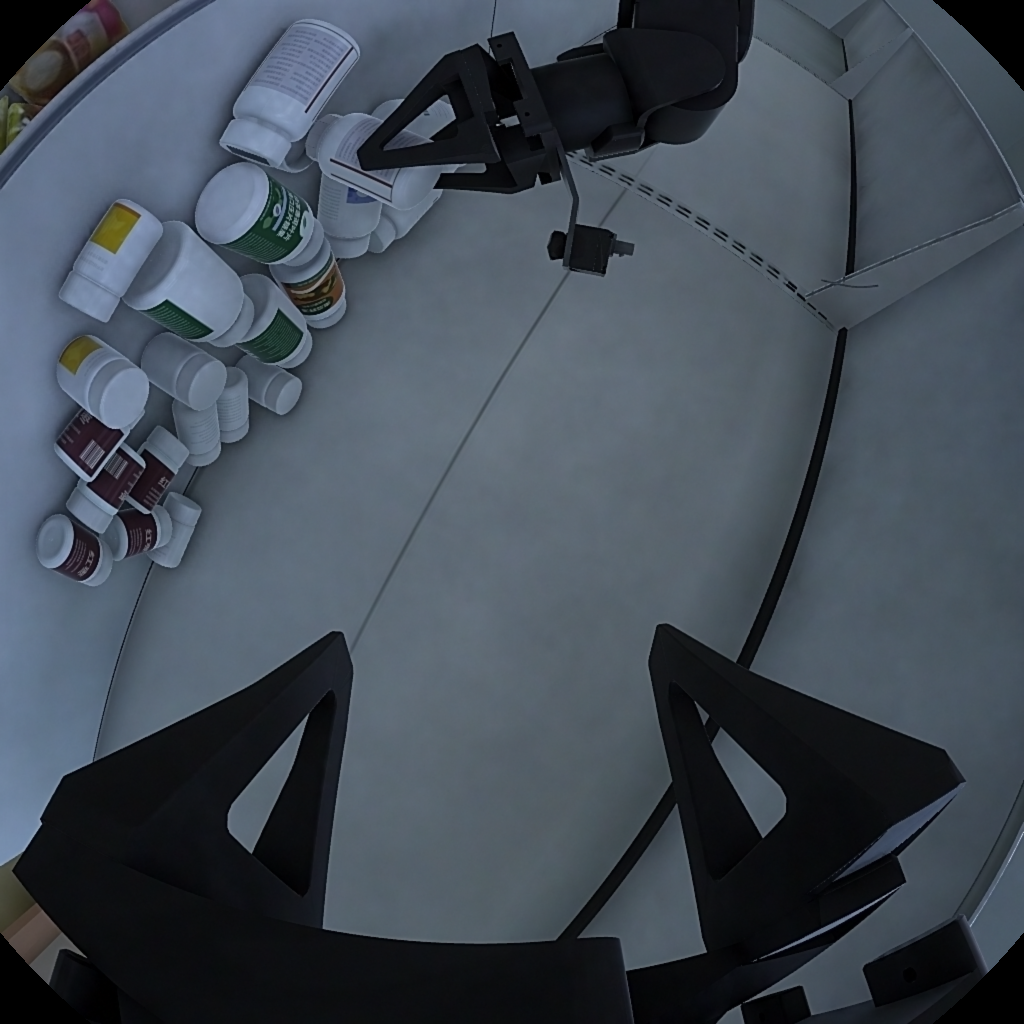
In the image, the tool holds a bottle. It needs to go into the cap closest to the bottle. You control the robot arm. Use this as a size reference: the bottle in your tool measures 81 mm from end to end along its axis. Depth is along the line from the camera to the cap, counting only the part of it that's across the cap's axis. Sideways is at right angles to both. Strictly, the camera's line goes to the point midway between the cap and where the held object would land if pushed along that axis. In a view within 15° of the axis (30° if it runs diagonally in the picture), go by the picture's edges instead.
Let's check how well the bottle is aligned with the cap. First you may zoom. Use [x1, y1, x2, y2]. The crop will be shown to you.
[260, 0, 520, 260]
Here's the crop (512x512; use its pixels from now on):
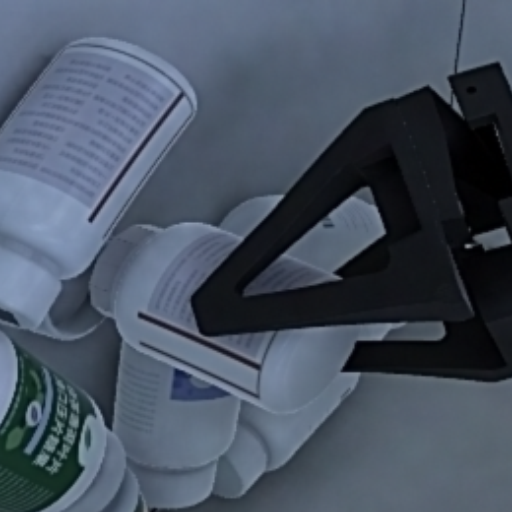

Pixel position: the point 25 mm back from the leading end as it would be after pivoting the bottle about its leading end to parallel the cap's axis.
(184, 284)

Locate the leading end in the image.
(126, 269)

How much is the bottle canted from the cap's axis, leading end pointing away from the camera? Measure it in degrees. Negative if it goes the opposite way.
-1

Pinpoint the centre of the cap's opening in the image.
(86, 286)

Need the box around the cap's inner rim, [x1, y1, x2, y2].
[47, 237, 122, 334]

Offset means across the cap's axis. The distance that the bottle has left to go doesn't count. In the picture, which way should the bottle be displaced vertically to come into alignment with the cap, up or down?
Down

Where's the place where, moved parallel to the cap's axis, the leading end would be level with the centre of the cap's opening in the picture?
(106, 264)

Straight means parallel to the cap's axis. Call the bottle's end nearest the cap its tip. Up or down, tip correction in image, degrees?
Down 6°

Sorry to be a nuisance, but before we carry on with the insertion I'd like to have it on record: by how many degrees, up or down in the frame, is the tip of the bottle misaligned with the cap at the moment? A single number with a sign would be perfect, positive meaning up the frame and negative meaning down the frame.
+6°

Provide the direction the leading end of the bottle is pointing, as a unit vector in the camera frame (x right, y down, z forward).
[-0.83, -0.54, -0.13]
